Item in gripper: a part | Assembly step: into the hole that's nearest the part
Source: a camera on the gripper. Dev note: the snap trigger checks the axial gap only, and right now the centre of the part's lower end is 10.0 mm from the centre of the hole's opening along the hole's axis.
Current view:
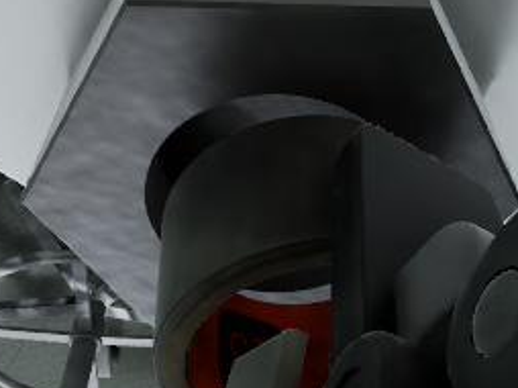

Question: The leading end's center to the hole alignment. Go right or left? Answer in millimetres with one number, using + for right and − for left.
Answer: -5
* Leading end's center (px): (304, 228)
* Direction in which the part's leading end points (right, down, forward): [-0.13, -0.61, 0.78]
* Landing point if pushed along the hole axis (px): (303, 188)
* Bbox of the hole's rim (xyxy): [145, 94, 407, 292]
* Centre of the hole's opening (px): (277, 204)
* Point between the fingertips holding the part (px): (321, 281)
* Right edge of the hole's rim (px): (407, 202)
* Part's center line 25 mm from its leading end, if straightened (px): (308, 355)

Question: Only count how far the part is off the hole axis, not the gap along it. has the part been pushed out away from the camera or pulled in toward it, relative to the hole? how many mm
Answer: pulled in toward the camera, 4 mm

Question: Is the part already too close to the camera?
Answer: Yes

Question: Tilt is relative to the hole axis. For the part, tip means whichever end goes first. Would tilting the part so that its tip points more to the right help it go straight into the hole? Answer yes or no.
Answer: yes

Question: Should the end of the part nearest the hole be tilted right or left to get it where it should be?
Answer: right
